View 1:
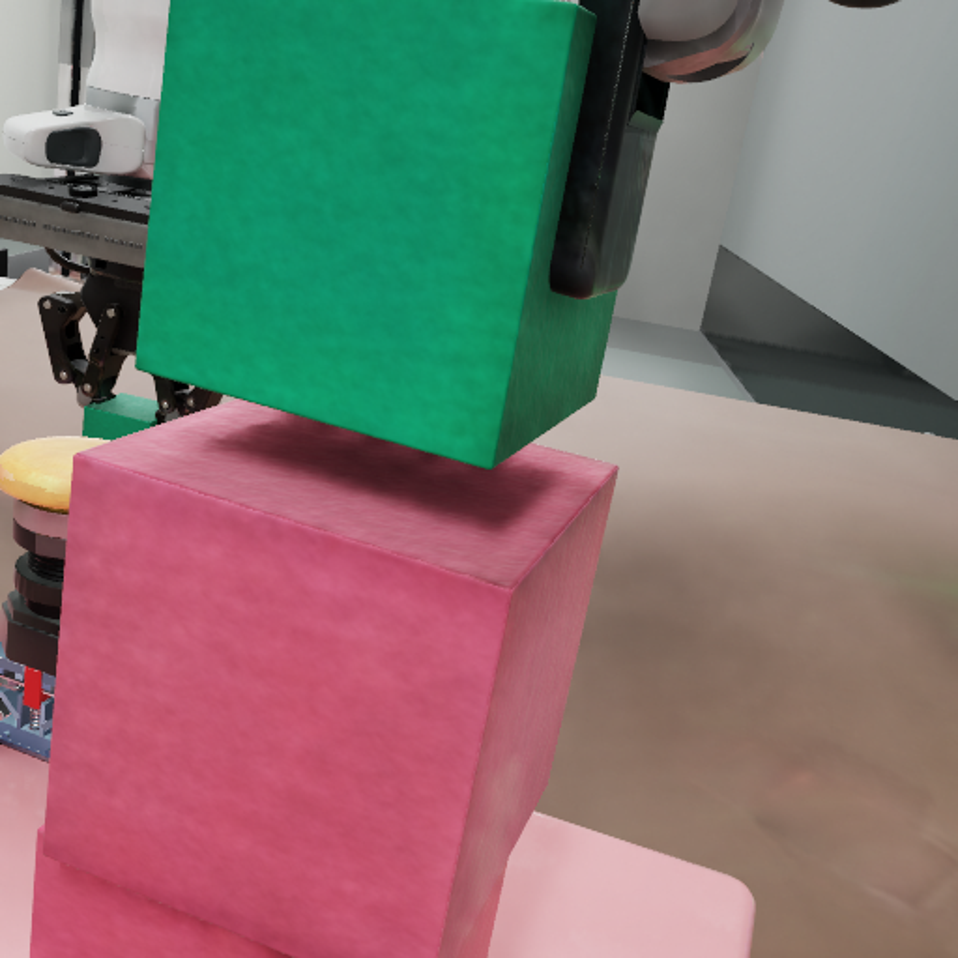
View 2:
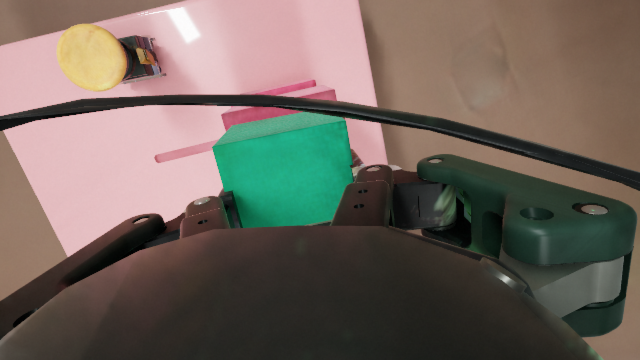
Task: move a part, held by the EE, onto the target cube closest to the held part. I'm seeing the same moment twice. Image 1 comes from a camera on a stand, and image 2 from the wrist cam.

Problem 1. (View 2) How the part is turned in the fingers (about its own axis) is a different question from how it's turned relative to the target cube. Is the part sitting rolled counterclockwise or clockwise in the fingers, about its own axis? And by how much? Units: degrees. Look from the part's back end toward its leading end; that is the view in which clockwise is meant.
clockwise, 1 degree
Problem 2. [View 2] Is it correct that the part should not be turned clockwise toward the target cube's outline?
Yes
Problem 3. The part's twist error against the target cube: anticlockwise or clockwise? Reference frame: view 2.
The twist error is clockwise.
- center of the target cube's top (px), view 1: (377, 458)
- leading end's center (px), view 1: (386, 386)
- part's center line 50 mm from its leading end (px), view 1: (445, 8)
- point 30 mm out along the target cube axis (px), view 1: (407, 249)
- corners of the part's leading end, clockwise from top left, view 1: (132, 370), (315, 327), (597, 400), (490, 472)
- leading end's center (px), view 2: (291, 162)
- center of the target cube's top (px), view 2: (291, 157)
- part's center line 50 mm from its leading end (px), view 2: (293, 196)
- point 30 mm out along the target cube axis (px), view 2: (291, 173)
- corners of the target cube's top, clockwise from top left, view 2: (219, 114), (335, 88), (356, 197), (251, 221)
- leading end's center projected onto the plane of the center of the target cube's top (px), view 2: (291, 158)
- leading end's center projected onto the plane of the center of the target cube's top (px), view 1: (376, 458)
